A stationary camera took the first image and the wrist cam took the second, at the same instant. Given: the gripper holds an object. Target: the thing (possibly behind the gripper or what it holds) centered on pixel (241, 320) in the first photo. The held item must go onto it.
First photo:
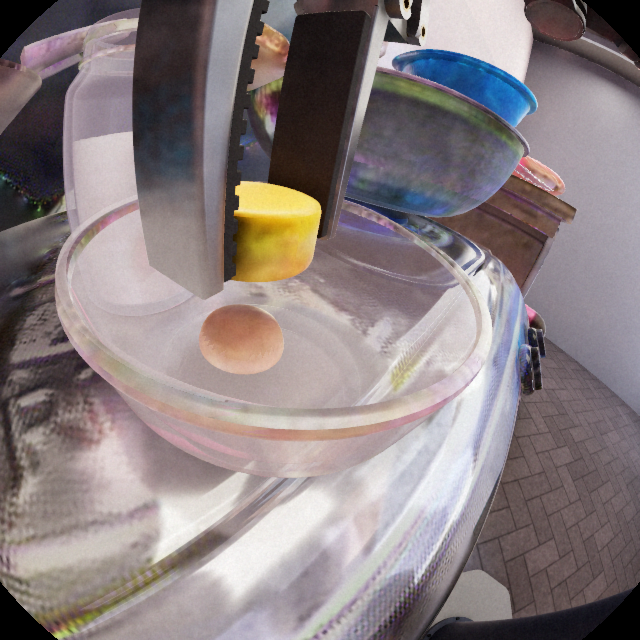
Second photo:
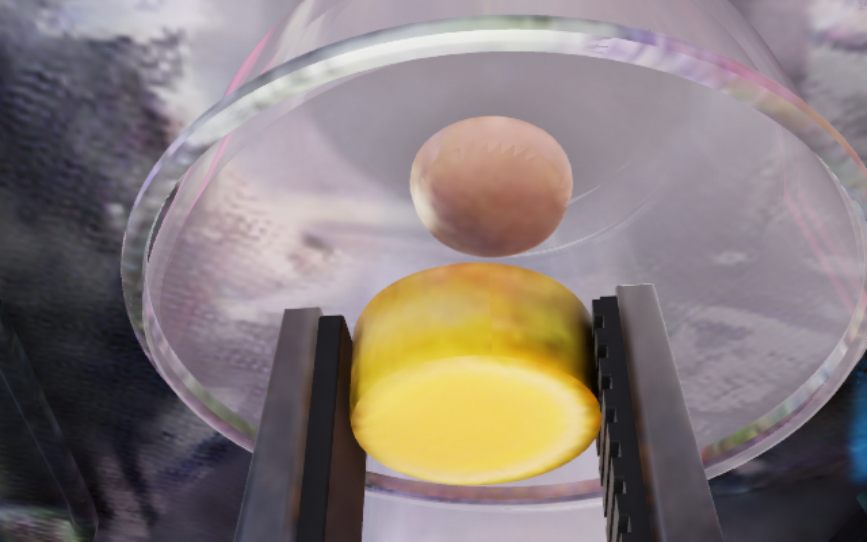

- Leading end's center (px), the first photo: [249, 250]
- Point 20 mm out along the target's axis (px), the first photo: [246, 253]
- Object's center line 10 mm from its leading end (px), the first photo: [254, 211]
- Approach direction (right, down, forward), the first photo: [-0.21, 0.78, 0.59]
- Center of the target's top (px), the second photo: [493, 220]
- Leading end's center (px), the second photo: [473, 336]
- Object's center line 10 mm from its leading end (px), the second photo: [473, 399]
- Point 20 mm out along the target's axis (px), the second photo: [495, 331]
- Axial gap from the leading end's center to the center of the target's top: 1.92 cm
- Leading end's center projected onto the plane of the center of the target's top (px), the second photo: [473, 231]
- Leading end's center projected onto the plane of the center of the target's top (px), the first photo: [244, 312]
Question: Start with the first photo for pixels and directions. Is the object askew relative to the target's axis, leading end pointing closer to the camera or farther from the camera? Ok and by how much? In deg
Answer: 0°
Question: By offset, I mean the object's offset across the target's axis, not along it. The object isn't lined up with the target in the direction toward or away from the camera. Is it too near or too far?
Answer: Too far
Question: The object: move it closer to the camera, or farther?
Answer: Closer
